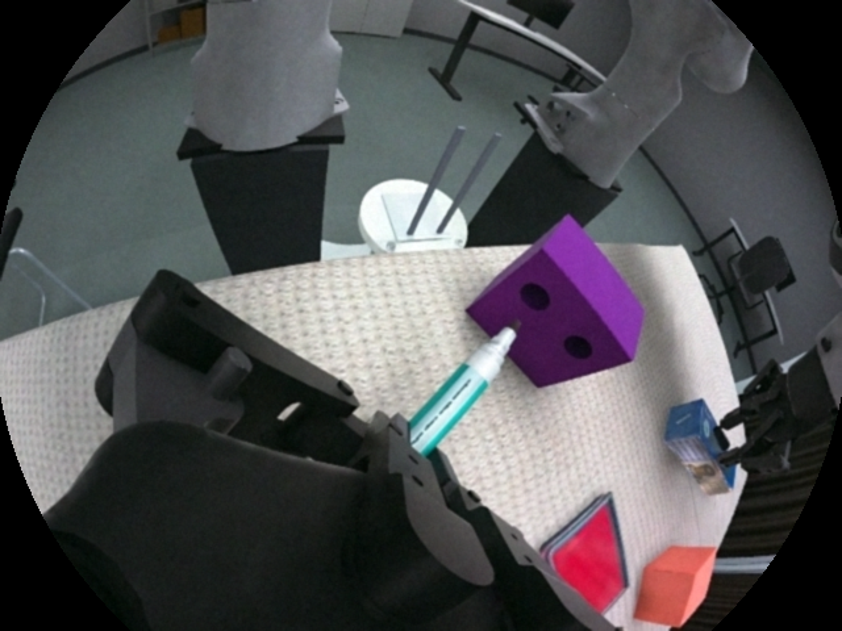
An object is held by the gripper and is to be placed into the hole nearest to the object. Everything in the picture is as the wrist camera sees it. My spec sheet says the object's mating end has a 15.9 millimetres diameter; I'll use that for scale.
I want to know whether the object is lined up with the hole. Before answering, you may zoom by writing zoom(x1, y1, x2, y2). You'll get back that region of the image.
zoom(400, 250, 580, 430)
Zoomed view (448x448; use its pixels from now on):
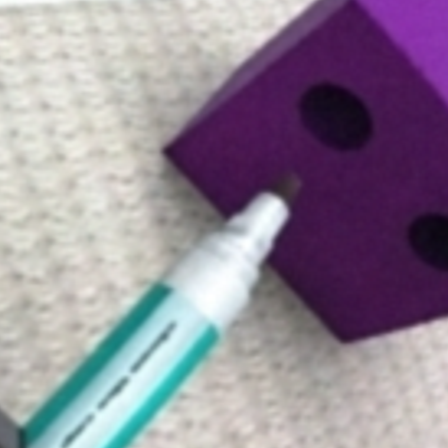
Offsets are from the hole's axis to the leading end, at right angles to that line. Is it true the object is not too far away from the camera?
Yes
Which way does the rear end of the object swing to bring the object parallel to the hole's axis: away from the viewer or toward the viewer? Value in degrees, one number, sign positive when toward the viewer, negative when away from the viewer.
11.5
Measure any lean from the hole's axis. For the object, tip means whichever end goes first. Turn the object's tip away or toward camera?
away
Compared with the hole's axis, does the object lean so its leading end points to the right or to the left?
Right
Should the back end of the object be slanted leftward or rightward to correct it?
It should be slanted rightward.
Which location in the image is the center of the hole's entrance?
[335, 118]
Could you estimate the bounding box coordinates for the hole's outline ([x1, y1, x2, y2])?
[298, 83, 373, 151]
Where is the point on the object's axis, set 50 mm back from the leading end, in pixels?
[136, 369]
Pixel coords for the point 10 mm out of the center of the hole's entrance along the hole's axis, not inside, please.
[317, 143]
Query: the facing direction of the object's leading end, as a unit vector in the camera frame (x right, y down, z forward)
[0.68, -0.67, 0.30]
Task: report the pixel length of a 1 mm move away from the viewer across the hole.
3.1
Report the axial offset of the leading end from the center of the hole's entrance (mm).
26 mm
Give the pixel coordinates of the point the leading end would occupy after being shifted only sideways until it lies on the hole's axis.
[285, 190]
